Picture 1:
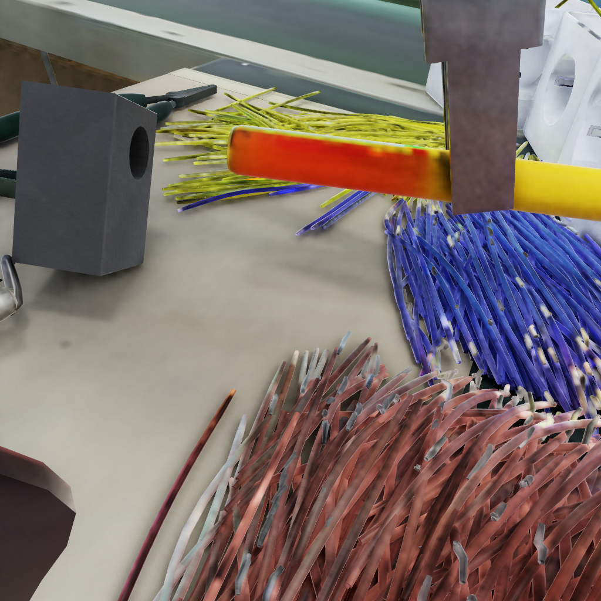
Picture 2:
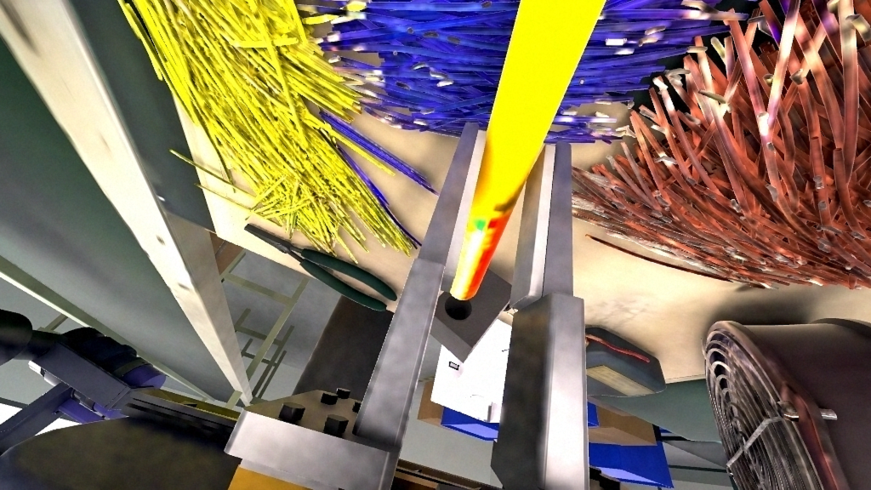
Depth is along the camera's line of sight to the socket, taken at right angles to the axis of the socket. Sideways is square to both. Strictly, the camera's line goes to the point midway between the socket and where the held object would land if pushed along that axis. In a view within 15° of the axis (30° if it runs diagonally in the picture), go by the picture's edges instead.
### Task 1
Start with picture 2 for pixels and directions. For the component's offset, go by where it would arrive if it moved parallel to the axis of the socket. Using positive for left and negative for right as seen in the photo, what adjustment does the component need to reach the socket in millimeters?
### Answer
-1.9 mm
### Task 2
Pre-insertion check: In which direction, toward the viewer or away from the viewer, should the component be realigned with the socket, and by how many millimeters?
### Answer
Away from the viewer, 5.7 mm
